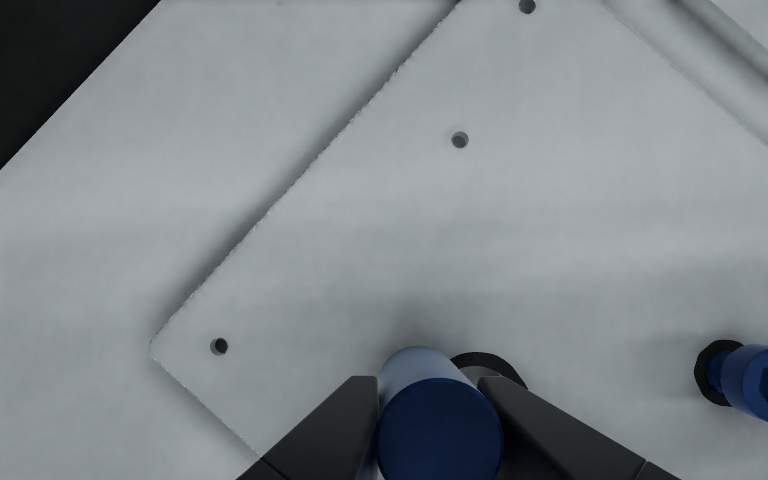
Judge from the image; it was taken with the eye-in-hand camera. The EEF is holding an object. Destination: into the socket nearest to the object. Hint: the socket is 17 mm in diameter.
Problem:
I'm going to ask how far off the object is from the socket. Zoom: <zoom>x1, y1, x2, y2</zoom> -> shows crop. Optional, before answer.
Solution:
<zoom>270, 170, 580, 480</zoom>
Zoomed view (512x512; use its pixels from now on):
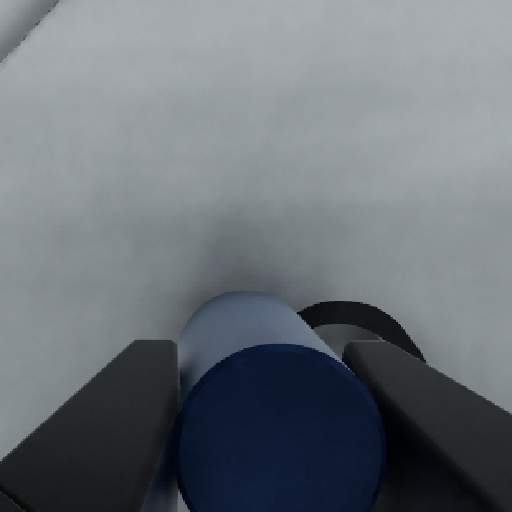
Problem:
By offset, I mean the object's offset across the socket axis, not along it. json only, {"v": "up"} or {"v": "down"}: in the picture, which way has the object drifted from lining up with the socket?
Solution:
{"v": "up"}
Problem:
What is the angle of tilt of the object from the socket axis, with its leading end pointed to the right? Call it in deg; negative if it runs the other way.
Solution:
+1
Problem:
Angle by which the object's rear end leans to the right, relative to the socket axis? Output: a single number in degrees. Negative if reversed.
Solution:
-1
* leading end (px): (245, 359)
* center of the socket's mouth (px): (338, 398)
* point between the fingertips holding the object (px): (242, 395)
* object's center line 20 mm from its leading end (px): (255, 386)
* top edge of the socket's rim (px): (337, 323)
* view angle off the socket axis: 12°
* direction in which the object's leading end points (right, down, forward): [0.00, 0.07, 1.00]
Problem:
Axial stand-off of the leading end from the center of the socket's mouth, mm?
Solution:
Hard to tell when looking along the axis: about 0 to 7 mm. A side view would help.
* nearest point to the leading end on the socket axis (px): (338, 398)
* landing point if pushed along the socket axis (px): (244, 359)
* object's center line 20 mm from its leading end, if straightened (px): (257, 387)
